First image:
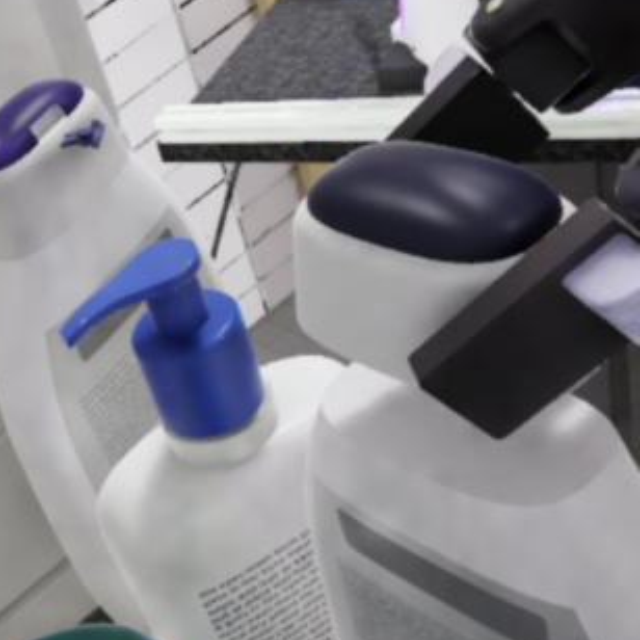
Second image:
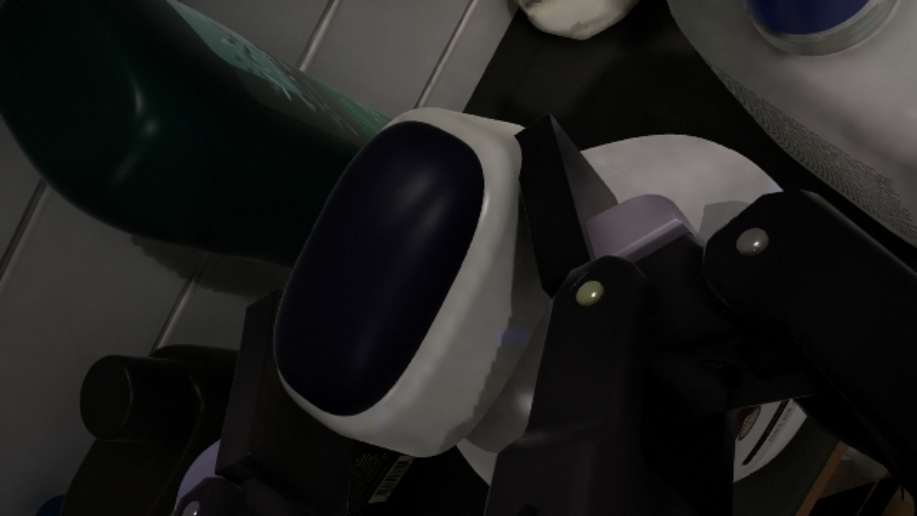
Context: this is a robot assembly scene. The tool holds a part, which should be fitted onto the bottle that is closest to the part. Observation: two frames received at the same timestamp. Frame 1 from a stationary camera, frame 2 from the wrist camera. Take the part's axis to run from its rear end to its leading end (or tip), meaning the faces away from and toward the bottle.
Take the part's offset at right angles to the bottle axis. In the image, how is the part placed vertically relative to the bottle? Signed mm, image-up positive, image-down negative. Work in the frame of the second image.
-1.2 mm
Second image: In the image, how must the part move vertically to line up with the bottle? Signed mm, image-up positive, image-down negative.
+1.2 mm
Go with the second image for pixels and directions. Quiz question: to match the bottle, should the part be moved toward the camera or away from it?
Toward it
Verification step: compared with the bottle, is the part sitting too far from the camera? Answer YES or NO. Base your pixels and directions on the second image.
YES
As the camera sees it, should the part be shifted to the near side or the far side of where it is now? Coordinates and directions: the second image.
the near side
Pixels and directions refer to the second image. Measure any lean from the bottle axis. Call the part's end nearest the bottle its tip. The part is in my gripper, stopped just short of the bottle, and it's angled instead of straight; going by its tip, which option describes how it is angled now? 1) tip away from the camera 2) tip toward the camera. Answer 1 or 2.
1
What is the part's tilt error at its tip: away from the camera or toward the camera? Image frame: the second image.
The tip is off by 2° away from the camera.
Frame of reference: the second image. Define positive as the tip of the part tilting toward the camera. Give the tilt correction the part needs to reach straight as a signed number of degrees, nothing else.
2
